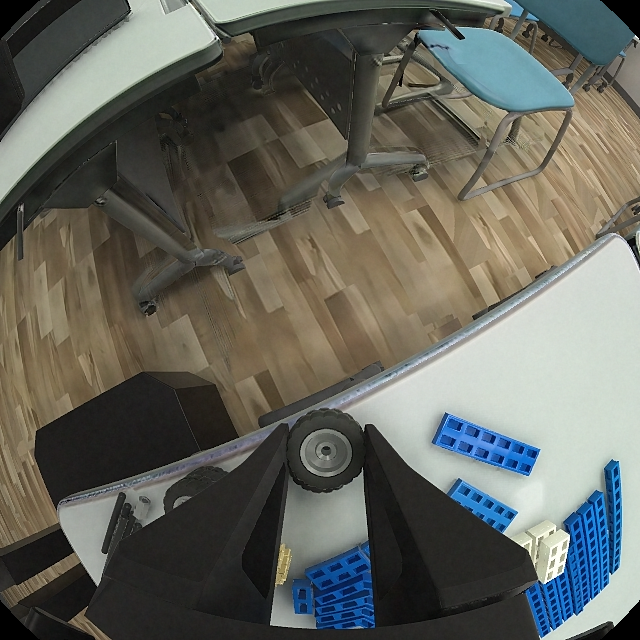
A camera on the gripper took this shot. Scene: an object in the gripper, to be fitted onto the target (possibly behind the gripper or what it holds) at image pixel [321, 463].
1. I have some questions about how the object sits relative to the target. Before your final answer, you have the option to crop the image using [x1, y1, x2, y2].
[250, 360, 420, 530]
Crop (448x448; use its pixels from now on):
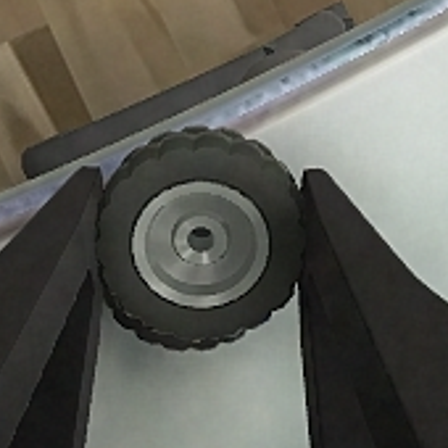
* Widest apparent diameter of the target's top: 186 px
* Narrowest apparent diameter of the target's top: 168 px
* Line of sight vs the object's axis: 16 deg
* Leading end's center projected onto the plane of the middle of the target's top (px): (202, 215)
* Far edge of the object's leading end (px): (191, 307)
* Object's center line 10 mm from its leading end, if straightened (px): (200, 237)
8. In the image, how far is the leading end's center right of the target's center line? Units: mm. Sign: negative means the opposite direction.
1.3
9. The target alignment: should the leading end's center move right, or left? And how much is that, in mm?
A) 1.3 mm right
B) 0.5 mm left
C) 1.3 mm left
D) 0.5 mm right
C
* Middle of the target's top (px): (187, 272)
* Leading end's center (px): (202, 219)
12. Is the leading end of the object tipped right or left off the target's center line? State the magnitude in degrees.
Left, 1 deg
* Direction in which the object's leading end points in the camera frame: [0.04, 0.14, 0.99]
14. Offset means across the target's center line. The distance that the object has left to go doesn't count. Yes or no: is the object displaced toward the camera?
Yes
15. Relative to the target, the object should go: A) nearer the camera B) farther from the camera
B
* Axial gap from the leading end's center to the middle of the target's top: 2.3 mm
